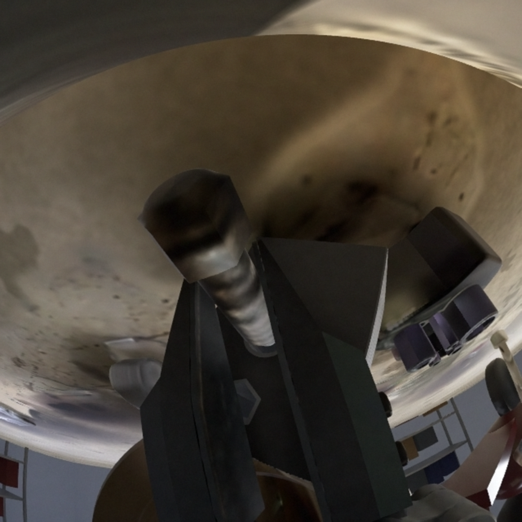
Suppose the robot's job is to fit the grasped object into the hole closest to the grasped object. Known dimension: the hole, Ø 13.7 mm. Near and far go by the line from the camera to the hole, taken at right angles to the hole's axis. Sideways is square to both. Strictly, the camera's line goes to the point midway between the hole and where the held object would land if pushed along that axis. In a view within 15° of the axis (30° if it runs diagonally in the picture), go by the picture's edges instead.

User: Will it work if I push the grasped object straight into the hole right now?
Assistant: Not yet. Move the grasped object 3 mm farther from the camera. Then push it straight in.
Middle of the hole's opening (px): [267, 333]
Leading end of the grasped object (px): [269, 338]
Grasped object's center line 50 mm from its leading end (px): [185, 206]
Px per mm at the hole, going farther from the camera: 2.6
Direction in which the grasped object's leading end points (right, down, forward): [0.31, 0.66, 0.69]
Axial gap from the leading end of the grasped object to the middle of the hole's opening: 2 mm
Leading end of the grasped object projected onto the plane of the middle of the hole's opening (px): [270, 340]
